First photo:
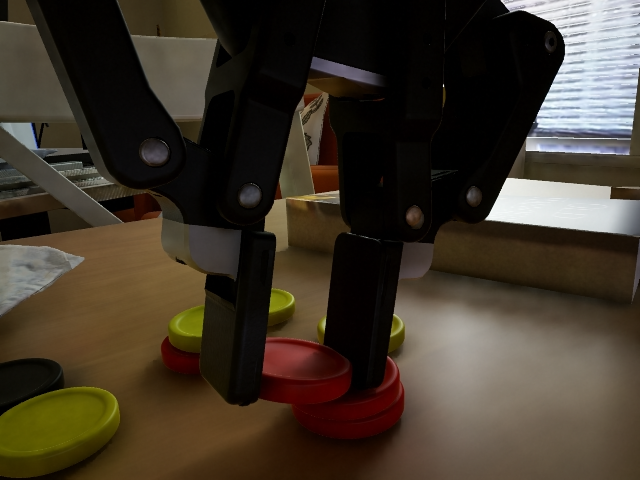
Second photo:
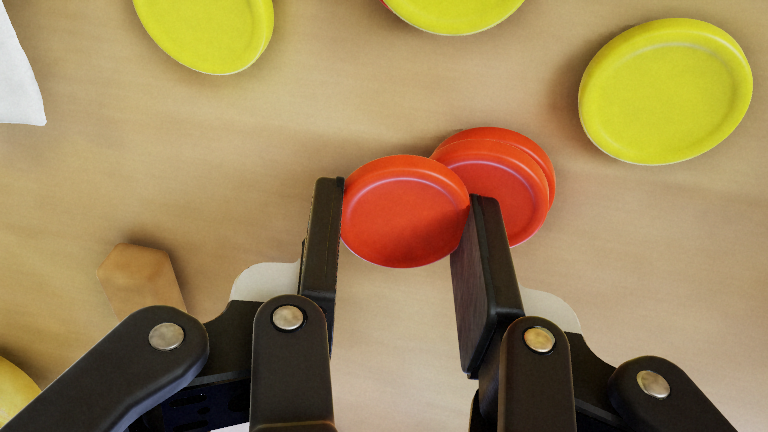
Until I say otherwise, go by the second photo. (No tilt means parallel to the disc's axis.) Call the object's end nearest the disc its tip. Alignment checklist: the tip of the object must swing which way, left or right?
right

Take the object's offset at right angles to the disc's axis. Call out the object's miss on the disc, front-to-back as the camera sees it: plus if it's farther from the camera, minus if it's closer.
+2.2 mm

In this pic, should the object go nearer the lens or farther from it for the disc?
Nearer

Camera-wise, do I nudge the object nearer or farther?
nearer

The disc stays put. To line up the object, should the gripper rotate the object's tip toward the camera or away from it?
Rotate the tip 2.9° toward the camera.

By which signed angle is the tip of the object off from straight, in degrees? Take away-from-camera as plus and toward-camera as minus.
+2.9°

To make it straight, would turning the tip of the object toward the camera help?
Yes

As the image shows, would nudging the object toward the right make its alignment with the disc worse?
No

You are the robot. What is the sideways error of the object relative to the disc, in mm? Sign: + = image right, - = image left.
-17.6 mm

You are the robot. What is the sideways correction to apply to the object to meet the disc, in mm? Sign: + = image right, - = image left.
+17.6 mm
